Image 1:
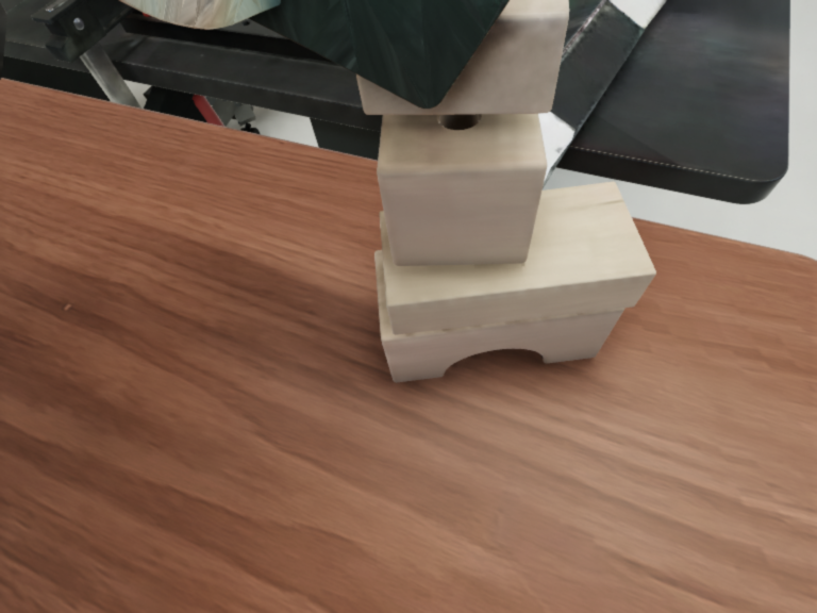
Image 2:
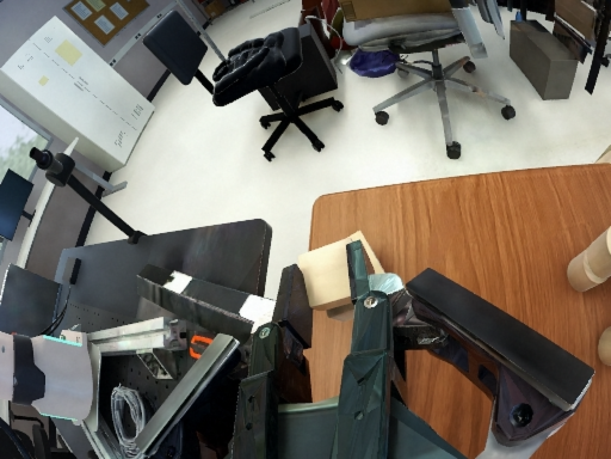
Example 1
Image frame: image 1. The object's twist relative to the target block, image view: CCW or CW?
CW

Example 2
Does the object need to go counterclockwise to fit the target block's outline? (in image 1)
Yes

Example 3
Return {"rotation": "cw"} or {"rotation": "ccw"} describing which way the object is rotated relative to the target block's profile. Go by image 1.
{"rotation": "cw"}
